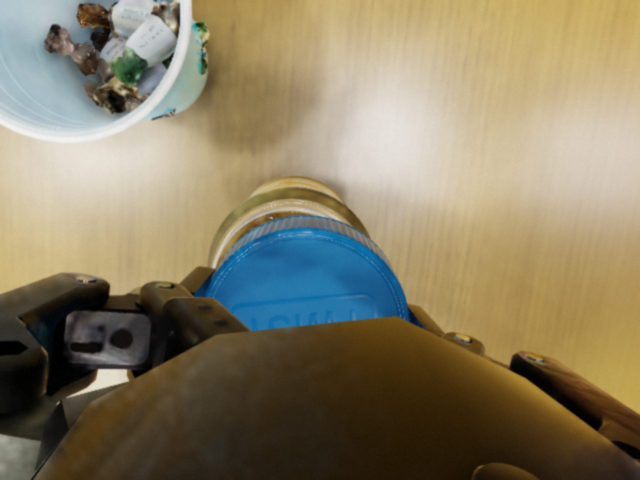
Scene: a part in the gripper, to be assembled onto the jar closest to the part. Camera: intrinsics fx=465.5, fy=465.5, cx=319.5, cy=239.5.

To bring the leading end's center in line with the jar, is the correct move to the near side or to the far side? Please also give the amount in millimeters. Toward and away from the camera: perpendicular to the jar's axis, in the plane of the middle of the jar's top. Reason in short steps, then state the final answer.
Leading end at [305, 309], jar at [291, 287]
Gap along the axis ≈ 9.7 mm
Pushed straight on, it lands at [305, 301]
Its miss has a component of 13.9 px to the far side
Scale that way ≈ 2.43 px/mm
Offset = 13.9 / 2.43 = 5.7 mm
Answer: Near side, 5.7 mm

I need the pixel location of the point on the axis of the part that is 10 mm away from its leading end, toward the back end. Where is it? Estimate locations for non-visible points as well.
[305, 320]

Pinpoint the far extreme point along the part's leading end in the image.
[303, 395]

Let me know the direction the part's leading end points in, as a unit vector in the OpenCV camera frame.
[-0.02, -0.24, 0.97]

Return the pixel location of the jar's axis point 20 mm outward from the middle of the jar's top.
[290, 303]
